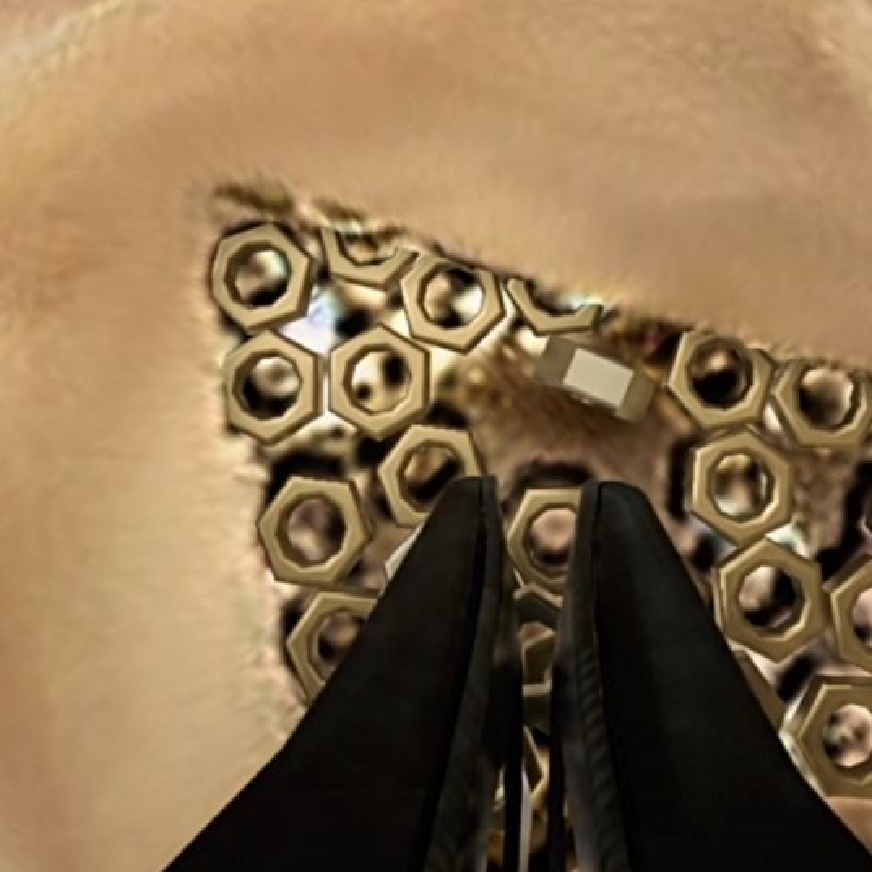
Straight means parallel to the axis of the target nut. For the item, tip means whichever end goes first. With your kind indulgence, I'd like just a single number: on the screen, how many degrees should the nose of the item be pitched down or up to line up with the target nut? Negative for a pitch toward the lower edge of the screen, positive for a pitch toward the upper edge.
-3°

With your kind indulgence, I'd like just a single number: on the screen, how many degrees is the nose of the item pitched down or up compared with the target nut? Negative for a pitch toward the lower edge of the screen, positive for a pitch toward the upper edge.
+3°

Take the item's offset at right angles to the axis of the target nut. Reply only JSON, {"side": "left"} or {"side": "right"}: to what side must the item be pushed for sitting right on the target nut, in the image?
{"side": "left"}

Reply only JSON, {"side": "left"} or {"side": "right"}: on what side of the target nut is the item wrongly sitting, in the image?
{"side": "right"}

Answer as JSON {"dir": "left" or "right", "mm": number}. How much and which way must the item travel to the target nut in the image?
{"dir": "left", "mm": 3.5}

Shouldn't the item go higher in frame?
No

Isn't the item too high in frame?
Yes

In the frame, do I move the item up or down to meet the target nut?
down
